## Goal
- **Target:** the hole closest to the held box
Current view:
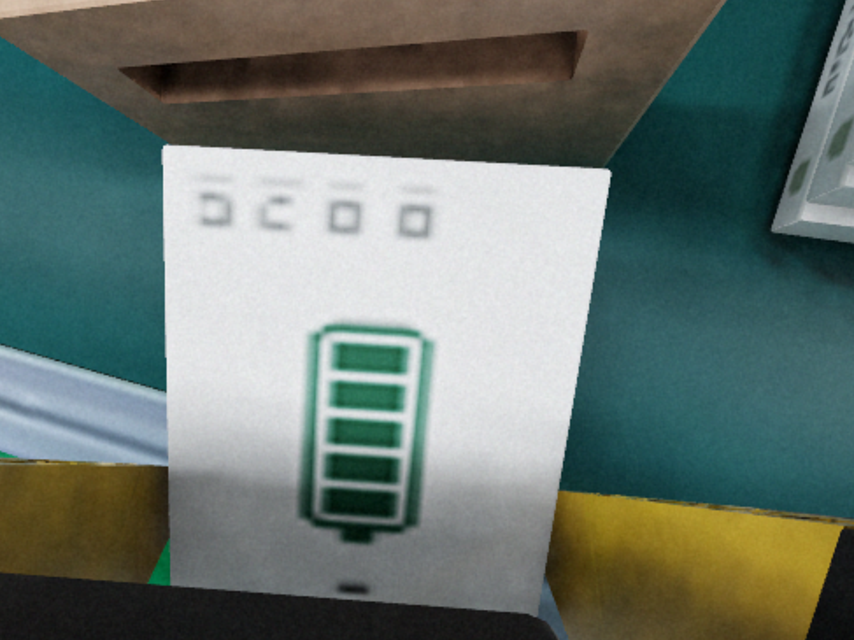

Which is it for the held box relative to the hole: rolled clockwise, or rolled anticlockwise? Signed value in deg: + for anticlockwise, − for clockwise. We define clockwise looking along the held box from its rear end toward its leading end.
-13.3

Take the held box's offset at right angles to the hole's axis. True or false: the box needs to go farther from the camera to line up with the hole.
False

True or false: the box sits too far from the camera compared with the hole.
True

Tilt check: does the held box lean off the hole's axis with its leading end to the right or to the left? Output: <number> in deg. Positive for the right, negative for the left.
-0.3

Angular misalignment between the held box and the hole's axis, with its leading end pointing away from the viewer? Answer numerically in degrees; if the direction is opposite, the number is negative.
-5.1
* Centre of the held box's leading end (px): (383,164)
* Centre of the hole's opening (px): (335,73)
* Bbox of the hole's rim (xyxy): [115, 29, 589, 103]
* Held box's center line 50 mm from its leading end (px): (364,424)
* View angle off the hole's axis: 64.7°
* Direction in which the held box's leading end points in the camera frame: [0.06, -0.97, -0.22]
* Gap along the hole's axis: 13.8 mm
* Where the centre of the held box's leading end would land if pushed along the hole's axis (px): (389,85)
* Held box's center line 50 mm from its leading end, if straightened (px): (363,429)
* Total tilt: 5.2°
